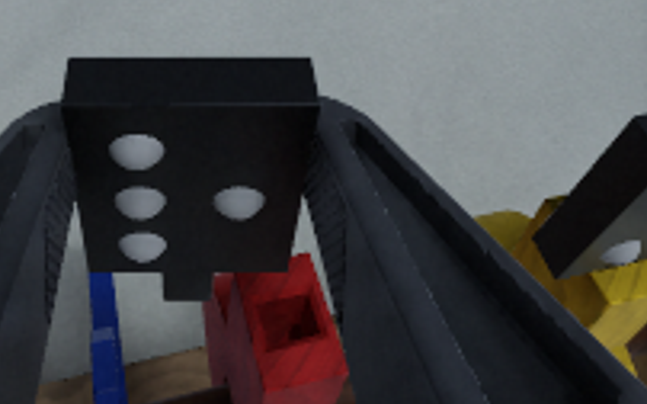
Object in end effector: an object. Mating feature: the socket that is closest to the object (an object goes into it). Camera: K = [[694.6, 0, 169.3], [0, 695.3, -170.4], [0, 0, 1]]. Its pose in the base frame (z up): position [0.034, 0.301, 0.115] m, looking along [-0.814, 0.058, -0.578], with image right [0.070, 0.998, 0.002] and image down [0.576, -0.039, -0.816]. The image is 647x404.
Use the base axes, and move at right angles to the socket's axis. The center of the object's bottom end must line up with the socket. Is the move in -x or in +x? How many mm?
+x, 3.7 mm
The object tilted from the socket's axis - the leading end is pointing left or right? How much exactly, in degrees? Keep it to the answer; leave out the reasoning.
right, 1°
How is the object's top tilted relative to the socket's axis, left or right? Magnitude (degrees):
left, 1°
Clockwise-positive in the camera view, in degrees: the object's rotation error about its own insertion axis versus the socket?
11°
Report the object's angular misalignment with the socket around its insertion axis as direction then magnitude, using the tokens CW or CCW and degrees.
CW 11
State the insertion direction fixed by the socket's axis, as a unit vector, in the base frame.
[0.00, 0.00, -1.00]
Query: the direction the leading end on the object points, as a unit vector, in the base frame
[0.01, 0.01, -1.00]
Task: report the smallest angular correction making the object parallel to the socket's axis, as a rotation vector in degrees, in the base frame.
[-1, 0, 0]
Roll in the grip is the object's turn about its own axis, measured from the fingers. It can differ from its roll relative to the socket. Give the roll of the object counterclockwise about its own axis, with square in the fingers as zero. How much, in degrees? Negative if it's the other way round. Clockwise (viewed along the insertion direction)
0
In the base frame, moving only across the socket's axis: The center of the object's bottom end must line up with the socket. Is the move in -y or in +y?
+y
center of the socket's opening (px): [288, 316]
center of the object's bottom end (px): [187, 291]
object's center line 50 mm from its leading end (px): [189, 114]
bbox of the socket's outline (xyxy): [253, 286, 325, 348]
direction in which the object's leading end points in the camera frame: [0.01, 0.82, 0.57]
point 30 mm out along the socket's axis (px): [310, 228]
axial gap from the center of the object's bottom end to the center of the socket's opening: 3.1 mm
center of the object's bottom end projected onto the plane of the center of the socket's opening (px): [186, 299]
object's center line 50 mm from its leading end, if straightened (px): [193, 116]
